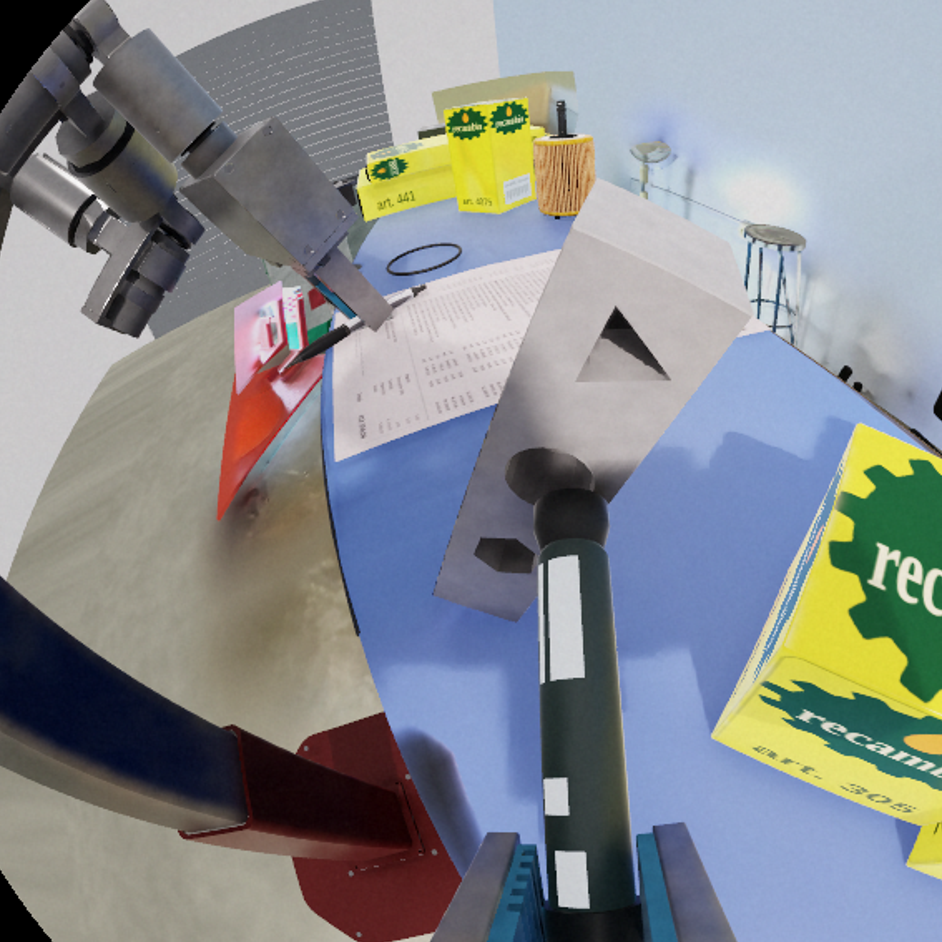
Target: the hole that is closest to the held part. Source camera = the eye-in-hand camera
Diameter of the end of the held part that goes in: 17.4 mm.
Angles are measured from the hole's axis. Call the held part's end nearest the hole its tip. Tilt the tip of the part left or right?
Right

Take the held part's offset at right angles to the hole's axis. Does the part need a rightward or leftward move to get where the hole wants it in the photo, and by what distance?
Leftward, 6 mm

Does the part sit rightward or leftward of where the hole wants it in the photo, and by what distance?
Rightward, 6 mm

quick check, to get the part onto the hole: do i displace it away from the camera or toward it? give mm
toward the camera, 5 mm

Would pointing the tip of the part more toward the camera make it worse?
Yes
